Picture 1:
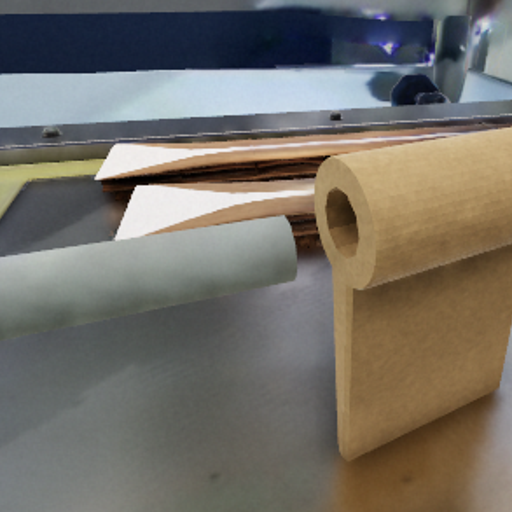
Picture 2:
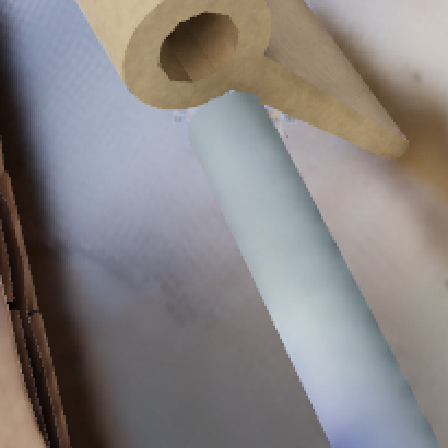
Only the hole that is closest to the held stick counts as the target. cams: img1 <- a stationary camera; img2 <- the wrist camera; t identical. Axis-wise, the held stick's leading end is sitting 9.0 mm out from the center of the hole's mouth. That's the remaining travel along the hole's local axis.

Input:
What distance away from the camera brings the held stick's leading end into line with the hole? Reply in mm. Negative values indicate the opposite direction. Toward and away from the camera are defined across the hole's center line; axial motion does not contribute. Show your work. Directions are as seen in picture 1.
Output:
Picture 1: leading end at (287, 248), hole at (341, 222)
Picture 2: leading end at (226, 121), hole at (199, 48)
Let g be the gap along the axis, d the offset away from picture 1's camera, and s the offset downward in picture 1
s ≈ 2.4 mm
In picture 1 it looks 11.2 mm out along the axis: 0.91 g + 0.41 d - 0.01 s = 11.2
In picture 2 it looks -2.6 mm across the axis (right is positive): -0.61 d + 0.79 s = -2.6
Solving: g = 9.0 mm, d = 7.4 mm
Final answer: -7.4
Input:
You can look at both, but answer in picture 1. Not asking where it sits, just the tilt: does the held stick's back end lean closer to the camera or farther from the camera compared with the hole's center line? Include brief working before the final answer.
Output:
If it were straight, the held stick would be seen about 73° from end-on
It's seen about 77° from end-on
Its back end leans 77 - 73 = 4° farther from the camera, so its leading end points closer to the camera
Final answer: farther
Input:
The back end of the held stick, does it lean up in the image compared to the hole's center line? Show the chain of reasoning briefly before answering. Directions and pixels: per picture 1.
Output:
Leading end at (287, 248)
30 mm back along its center line: (117, 278)
If it were straight, that would be at (117, 290)
The difference has a component of 11.8 px up in the image
At about 6.06 px/mm, that's 11.8 / 6.06 = 1.9 mm
Its back end leans asin(1.9 / 30) = 4° that way, so its leading end points down in the image
Final answer: yes
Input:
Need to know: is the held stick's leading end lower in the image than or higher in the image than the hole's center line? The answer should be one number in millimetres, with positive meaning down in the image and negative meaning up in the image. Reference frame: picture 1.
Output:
2.4
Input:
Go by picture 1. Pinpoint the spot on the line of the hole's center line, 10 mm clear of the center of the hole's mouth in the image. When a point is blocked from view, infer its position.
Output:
(291, 234)
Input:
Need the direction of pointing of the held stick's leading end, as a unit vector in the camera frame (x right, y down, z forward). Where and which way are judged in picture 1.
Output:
[0.94, -0.10, 0.34]
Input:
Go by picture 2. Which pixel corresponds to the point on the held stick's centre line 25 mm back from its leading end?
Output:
(287, 246)
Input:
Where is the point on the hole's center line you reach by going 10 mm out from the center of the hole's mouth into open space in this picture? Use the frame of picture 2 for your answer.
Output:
(226, 91)
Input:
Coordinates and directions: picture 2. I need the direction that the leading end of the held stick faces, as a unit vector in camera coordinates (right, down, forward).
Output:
[-0.39, -0.78, 0.49]
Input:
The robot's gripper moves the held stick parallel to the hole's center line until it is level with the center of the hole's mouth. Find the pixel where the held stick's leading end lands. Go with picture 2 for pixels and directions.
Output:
(202, 84)
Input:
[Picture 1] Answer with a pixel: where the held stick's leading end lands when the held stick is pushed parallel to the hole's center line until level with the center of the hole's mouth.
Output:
(329, 238)
